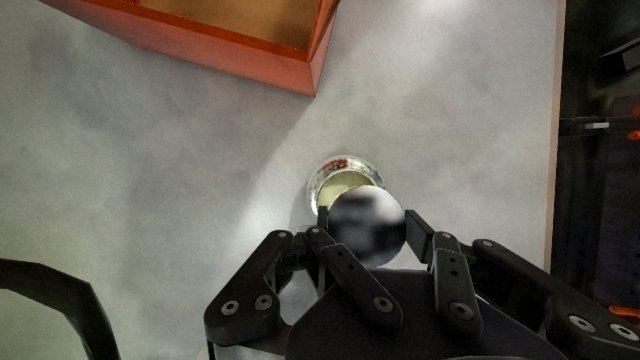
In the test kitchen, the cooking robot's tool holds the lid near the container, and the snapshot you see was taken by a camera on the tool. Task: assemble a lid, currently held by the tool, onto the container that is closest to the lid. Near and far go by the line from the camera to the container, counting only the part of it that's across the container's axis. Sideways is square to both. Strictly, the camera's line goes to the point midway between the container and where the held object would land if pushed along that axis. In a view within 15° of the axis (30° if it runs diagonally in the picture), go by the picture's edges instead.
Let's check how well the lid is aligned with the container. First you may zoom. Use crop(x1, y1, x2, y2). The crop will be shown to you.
crop(260, 100, 450, 290)
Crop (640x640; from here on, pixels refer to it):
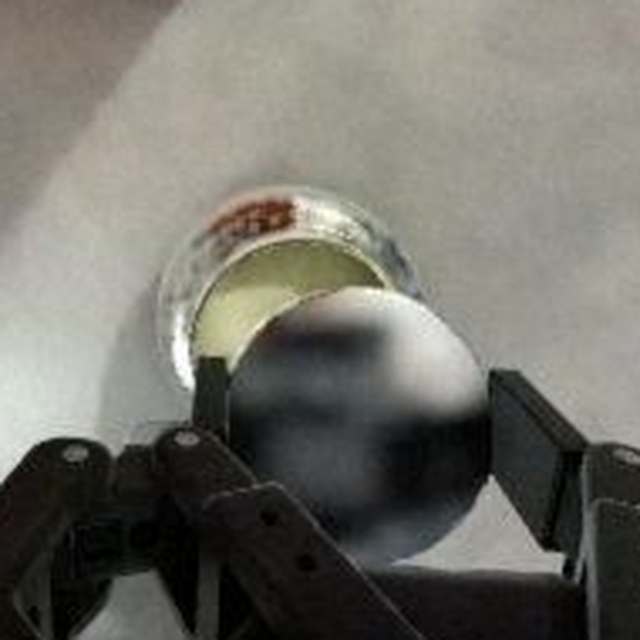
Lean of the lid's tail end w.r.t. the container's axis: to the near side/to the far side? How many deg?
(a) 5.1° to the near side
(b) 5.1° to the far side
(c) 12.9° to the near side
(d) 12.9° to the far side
c
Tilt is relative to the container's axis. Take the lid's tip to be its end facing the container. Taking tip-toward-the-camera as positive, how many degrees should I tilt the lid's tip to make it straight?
12.9 degrees
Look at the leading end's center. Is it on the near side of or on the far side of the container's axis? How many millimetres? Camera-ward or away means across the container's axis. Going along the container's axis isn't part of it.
far side, 16.3 mm
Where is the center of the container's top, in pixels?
[302, 351]
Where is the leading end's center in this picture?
[347, 417]
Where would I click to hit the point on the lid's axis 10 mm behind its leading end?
[356, 423]
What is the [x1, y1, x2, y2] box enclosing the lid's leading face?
[218, 288, 478, 550]
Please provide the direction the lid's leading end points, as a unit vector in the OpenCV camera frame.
[0.02, 0.07, 1.00]
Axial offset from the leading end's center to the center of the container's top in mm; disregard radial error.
Unclear from this far: probably 2 to 21 mm. A closer look would help.
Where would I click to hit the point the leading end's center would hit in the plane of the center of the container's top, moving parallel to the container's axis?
[339, 400]
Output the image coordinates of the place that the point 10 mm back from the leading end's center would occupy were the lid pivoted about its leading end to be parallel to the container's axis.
[356, 434]
